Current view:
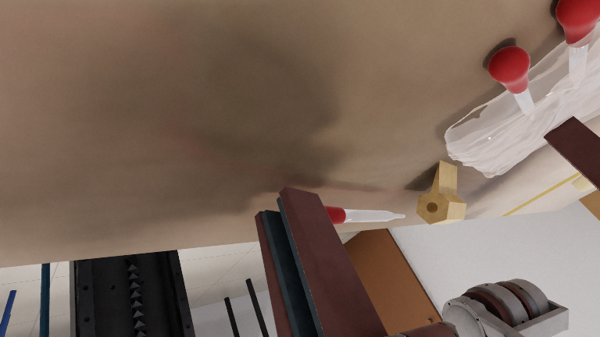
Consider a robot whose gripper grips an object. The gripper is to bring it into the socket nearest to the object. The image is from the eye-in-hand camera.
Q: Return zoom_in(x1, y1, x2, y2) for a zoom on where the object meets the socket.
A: zoom_in(370, 160, 470, 260)
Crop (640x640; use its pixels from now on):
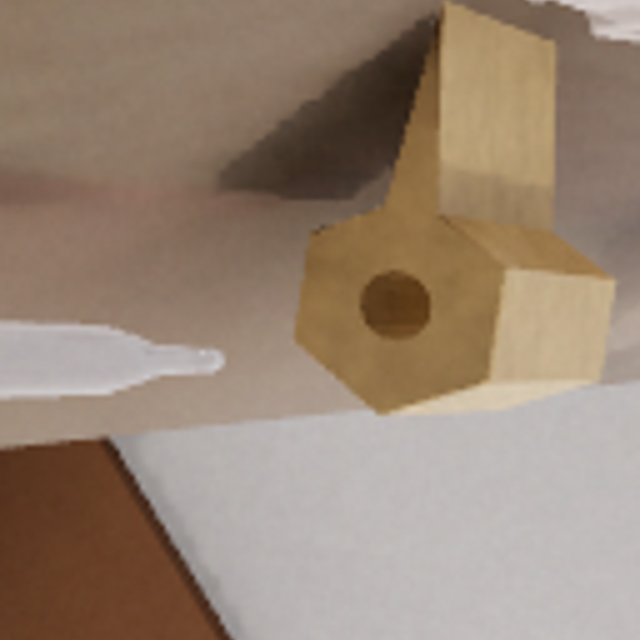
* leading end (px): (212, 360)
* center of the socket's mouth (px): (395, 305)
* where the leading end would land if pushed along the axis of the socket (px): (251, 360)

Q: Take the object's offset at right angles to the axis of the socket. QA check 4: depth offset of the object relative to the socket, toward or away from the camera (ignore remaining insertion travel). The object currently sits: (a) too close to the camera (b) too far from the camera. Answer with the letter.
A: b

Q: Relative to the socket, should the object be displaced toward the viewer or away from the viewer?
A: Toward the viewer
